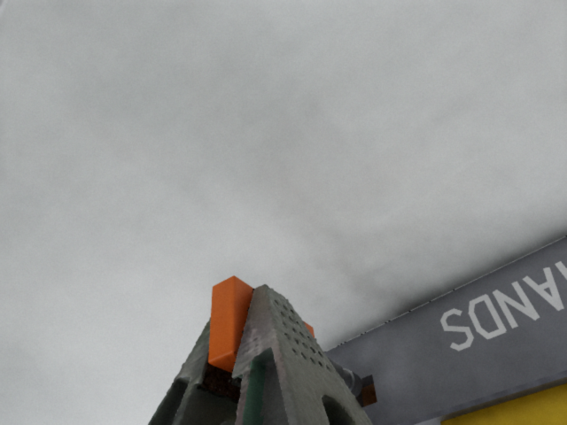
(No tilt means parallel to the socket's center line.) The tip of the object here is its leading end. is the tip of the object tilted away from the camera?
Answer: yes
